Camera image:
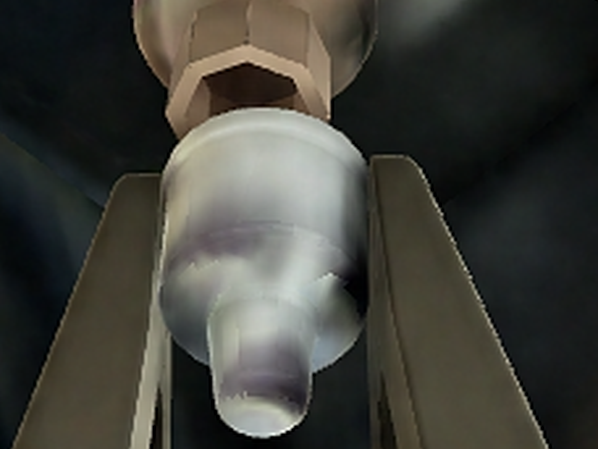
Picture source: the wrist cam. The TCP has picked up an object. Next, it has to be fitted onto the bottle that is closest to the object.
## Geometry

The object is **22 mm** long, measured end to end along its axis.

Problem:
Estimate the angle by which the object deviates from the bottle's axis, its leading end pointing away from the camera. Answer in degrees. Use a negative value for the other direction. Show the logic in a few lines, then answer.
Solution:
Leading end at (268, 187)
20 mm back along its center line: (263, 392)
If it were straight, that would be at (258, 371)
The difference has a component of 21.5 px farther from the camera
At about 11.03 px/mm, that's 21.5 / 11.03 = 1.9 mm
Its rear end leans asin(1.9 / 20) = 5° that way, so its leading end points closer to the camera
Answer: -5

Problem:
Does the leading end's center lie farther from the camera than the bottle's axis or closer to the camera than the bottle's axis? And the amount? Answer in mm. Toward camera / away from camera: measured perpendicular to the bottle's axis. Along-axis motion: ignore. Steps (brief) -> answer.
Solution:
Leading end at (268, 187), bottle at (247, 115)
Gap along the axis ≈ 1.2 mm
Pushed straight on, it lands at (269, 178)
Its miss has a component of 61.4 px farther from the camera
Scale that way ≈ 10.36 px/mm
Offset = 61.4 / 10.36 = 5.9 mm
Answer: farther, 5.9 mm

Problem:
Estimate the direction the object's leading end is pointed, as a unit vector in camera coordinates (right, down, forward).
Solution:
[0.07, -0.55, 0.83]

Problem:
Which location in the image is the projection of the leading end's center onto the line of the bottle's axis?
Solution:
(246, 124)

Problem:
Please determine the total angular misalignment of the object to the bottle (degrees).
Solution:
6 degrees
